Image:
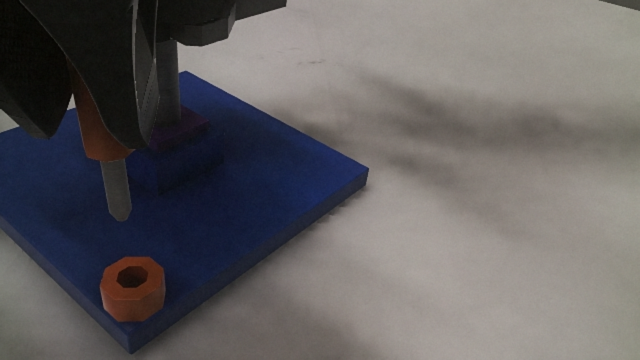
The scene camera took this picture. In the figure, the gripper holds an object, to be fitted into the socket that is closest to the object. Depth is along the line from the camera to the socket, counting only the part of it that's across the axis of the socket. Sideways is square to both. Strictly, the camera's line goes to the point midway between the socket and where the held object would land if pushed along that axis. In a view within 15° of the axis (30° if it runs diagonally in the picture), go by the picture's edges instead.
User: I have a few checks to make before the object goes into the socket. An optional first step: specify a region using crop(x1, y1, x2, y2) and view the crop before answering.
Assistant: crop(30, 110, 250, 330)
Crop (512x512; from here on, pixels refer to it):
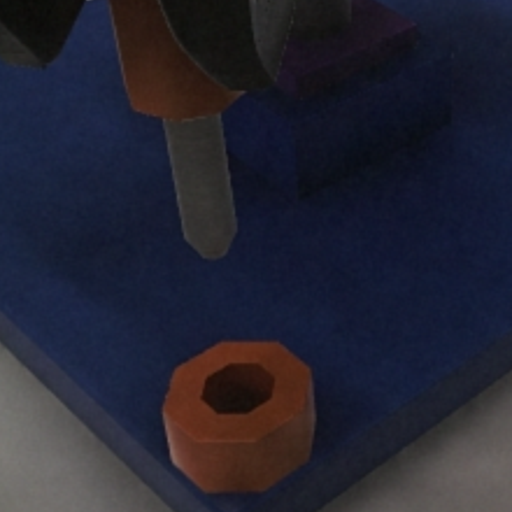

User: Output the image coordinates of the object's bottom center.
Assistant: [214, 252]

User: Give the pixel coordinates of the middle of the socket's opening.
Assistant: [238, 388]

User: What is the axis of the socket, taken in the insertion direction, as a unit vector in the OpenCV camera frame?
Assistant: [-0.12, 0.80, 0.59]

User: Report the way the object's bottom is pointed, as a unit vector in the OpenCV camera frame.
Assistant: [-0.10, 0.79, 0.60]

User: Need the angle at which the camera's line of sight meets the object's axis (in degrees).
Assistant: 49

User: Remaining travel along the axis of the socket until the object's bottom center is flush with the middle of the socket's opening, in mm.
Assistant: 21.6 mm

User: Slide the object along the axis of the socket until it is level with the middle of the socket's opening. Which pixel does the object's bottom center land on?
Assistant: [229, 359]

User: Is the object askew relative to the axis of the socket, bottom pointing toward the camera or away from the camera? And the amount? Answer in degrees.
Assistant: 1 degree away

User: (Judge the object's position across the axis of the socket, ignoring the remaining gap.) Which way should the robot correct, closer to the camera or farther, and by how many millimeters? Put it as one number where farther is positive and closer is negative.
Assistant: -6.3 mm

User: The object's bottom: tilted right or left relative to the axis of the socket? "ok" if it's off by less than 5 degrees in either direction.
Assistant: ok

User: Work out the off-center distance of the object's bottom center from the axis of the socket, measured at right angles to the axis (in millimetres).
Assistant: 6.3
